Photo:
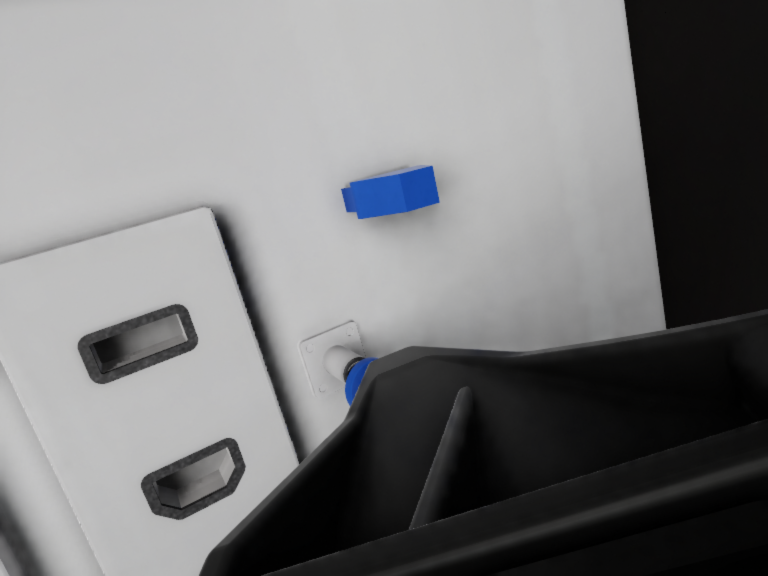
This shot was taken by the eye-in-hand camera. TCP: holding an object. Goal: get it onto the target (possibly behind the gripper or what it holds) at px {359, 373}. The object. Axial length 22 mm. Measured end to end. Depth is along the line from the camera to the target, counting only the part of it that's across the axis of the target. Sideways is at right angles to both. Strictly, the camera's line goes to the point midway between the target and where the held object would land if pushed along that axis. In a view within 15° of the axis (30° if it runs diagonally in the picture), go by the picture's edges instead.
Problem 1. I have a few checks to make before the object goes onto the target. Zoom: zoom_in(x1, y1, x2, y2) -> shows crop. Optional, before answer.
zoom_in(300, 330, 410, 440)
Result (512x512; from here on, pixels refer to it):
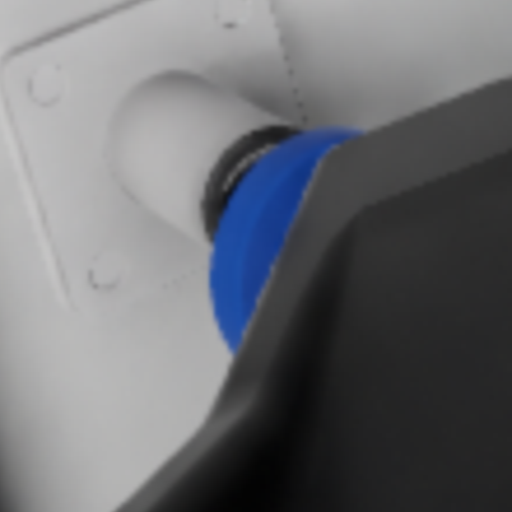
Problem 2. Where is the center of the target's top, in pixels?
[275, 202]
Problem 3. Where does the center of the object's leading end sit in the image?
[322, 259]
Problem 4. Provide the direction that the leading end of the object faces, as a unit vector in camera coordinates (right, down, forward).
[-0.55, -0.04, 0.83]
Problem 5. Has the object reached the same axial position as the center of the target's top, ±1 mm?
No
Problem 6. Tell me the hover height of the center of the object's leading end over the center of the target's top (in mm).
4.2
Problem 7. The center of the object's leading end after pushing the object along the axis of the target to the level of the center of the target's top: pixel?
[289, 238]
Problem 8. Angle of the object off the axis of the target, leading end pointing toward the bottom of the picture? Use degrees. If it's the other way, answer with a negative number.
+6.7
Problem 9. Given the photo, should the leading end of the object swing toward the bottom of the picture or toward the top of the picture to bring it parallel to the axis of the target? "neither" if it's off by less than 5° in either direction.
Up
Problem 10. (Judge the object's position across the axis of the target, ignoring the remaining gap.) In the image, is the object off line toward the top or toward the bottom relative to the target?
Toward the bottom
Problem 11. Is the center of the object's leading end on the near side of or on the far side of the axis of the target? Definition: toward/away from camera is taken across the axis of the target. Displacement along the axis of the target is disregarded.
Far side
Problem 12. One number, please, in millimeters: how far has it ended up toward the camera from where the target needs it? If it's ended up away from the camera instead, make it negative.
-1.9 mm
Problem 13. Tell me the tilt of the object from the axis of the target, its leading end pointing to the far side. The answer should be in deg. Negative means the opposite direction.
-2.6
